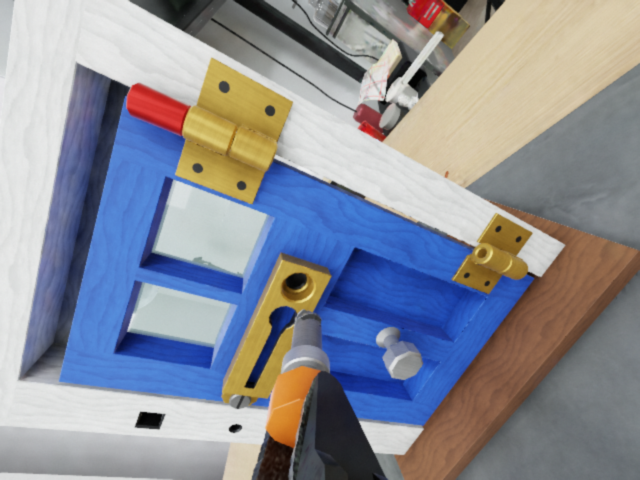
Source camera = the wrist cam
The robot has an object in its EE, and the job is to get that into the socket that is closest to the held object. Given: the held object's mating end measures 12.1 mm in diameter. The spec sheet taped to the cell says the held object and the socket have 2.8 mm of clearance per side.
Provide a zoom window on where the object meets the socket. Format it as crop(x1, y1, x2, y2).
crop(220, 250, 400, 430)
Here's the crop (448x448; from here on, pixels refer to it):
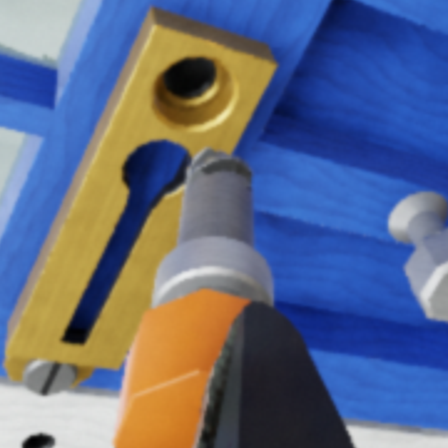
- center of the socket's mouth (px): (194, 93)
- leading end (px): (220, 154)
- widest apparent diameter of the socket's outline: 81 px
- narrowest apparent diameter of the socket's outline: 67 px
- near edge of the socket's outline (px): (185, 60)
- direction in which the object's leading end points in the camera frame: [-0.01, -0.34, 0.94]
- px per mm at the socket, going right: 4.5
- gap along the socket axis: 0.0251 m
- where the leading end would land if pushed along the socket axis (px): (200, 85)
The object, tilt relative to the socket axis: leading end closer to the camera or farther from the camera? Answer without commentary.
farther
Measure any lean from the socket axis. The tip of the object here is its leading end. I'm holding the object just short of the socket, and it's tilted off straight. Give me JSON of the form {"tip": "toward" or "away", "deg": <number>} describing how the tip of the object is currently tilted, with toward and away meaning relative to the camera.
{"tip": "away", "deg": 5}
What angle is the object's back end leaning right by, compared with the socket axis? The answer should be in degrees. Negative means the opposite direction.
-11
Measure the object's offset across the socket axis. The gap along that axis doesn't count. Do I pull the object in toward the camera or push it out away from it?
Push it out away from the camera, 1.8 mm.
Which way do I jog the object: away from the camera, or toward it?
away
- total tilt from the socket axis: 12°
